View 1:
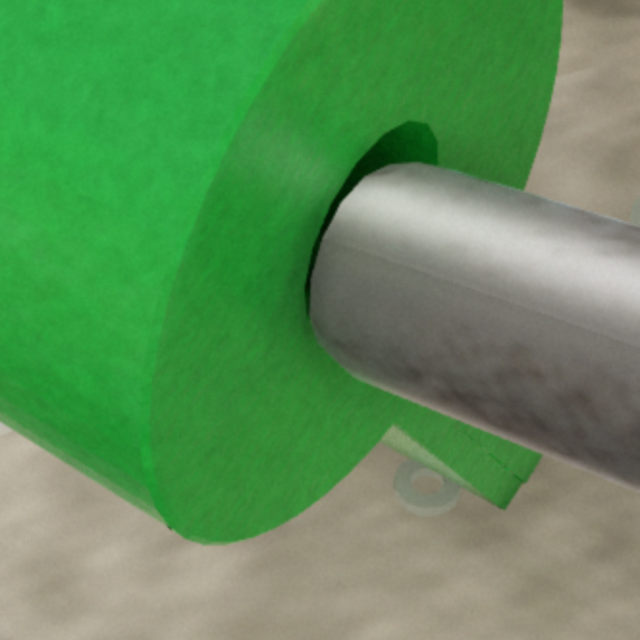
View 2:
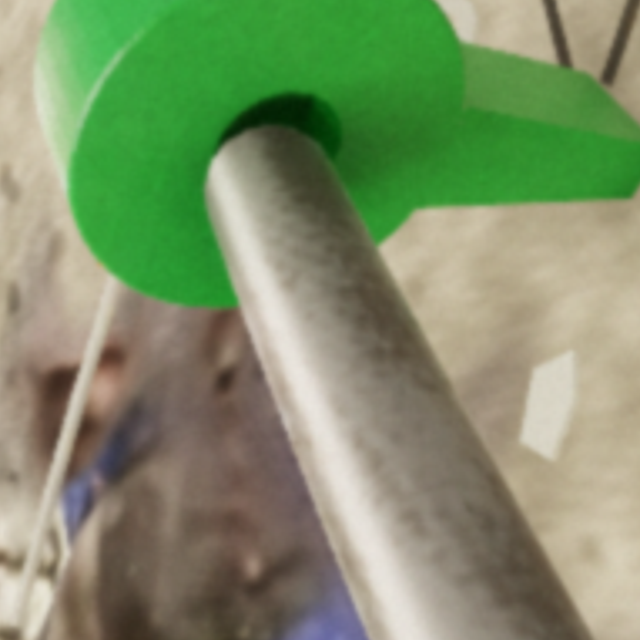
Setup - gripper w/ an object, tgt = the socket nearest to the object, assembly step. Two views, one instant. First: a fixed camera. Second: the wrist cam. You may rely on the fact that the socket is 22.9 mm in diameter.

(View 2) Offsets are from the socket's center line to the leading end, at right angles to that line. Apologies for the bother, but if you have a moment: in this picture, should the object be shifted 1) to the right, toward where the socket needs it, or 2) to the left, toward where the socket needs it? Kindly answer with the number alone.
1
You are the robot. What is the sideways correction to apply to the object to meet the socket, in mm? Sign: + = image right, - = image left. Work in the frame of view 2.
+4.3 mm
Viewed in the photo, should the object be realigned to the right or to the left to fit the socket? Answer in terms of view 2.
Right
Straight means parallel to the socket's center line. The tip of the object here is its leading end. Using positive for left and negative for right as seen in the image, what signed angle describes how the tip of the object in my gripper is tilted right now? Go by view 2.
-3.4°
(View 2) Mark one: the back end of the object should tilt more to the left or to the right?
right
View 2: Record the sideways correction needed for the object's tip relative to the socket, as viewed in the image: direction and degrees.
Left, 3.4°
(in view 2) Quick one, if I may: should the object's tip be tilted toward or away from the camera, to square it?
Toward
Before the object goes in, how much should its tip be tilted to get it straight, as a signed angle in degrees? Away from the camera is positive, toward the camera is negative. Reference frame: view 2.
-8.7°
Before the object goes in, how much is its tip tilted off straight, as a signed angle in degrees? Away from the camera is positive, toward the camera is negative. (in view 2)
+8.7°
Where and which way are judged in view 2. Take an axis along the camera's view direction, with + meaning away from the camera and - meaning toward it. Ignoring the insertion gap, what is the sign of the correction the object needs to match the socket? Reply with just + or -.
-
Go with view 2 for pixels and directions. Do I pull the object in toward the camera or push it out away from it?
Pull it in toward the camera, 1.1 mm.
